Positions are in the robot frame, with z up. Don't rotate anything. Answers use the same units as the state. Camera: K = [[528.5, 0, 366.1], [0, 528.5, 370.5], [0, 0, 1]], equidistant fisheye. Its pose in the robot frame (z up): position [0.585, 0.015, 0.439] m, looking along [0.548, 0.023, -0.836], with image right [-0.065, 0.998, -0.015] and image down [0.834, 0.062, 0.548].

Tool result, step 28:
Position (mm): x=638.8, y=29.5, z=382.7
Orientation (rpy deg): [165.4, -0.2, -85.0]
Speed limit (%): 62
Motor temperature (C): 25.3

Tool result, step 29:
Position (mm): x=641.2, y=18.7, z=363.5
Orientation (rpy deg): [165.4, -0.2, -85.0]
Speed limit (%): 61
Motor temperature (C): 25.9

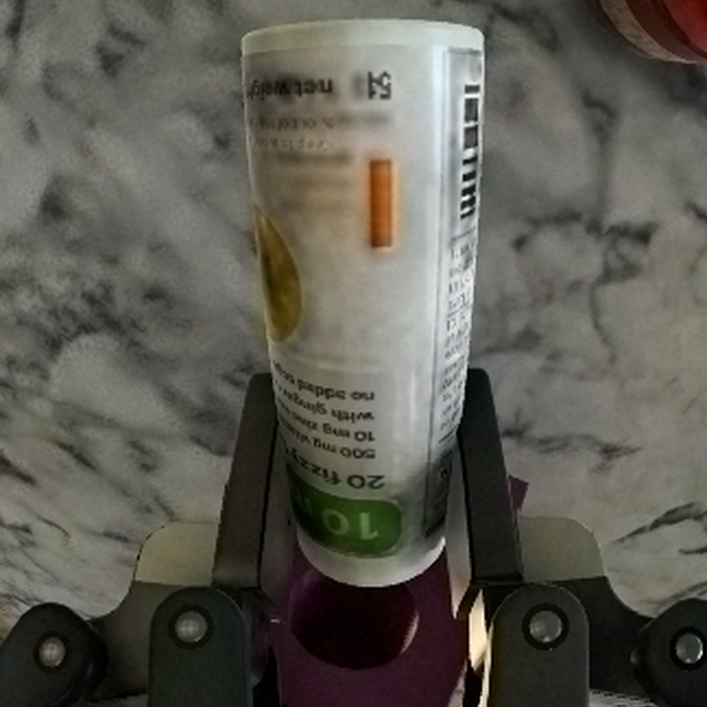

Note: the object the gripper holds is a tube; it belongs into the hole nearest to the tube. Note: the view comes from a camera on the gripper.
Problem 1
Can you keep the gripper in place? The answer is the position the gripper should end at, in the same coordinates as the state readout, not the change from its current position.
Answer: x=641.2, y=18.7, z=363.5
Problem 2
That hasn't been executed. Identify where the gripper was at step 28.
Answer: x=638.8, y=29.5, z=382.7
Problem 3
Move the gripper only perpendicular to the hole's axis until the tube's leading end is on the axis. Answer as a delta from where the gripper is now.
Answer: x=0.1, y=0.7, z=0.1
